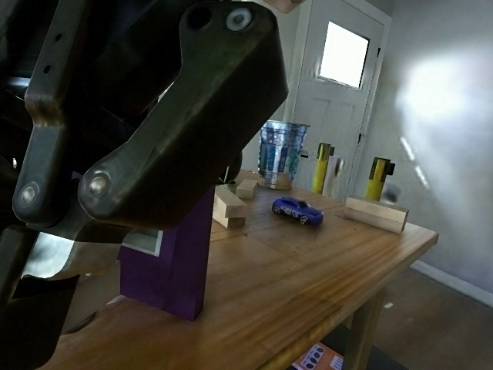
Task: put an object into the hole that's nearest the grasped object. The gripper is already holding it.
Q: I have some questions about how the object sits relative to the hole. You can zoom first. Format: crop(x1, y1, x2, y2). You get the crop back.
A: crop(20, 180, 180, 340)
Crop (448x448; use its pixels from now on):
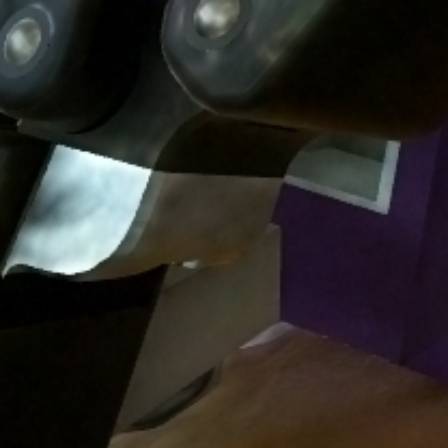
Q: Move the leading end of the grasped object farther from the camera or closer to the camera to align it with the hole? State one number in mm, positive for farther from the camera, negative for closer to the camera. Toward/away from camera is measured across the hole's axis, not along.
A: -7.1
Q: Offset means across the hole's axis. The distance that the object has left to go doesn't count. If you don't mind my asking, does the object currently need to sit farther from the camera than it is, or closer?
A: closer
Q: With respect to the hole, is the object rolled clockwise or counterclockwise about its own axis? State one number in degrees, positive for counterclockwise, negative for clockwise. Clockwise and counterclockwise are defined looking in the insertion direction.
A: 1
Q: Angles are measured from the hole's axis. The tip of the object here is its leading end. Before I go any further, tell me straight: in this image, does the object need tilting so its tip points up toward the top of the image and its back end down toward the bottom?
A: No
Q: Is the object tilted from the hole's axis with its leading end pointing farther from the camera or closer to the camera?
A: closer
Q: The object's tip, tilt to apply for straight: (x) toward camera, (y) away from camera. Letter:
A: y
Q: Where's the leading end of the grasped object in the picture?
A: [214, 250]
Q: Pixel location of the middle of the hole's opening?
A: [321, 136]
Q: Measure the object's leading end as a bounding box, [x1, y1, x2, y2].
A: [150, 182, 282, 320]
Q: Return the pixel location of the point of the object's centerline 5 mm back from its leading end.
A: [183, 266]
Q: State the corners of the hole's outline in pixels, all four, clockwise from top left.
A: [268, 74], [393, 107], [376, 202], [252, 163]
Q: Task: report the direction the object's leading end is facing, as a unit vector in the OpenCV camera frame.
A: [0.33, -0.16, 0.93]
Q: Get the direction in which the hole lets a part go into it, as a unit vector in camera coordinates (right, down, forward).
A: [0.29, 0.03, 0.96]
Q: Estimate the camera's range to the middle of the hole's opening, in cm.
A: 13.7 cm
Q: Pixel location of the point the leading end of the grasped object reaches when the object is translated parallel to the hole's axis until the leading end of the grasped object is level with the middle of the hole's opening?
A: [302, 220]
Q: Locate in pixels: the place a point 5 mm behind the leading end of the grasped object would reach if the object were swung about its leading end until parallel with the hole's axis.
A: [184, 260]
